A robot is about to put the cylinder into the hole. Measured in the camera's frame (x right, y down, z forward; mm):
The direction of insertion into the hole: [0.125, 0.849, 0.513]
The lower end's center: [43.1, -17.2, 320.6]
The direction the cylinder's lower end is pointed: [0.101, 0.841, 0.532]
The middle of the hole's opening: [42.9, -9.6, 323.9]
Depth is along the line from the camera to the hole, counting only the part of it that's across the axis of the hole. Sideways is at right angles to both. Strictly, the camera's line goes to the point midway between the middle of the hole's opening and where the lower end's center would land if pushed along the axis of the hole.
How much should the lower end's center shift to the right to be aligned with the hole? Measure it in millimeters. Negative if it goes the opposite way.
-1.2

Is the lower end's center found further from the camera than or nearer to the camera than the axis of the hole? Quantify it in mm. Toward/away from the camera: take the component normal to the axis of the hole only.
1.2 mm further

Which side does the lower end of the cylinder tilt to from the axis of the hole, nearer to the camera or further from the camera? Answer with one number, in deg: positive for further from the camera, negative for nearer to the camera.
+1

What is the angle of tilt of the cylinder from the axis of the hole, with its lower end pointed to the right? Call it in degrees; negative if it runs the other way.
-1
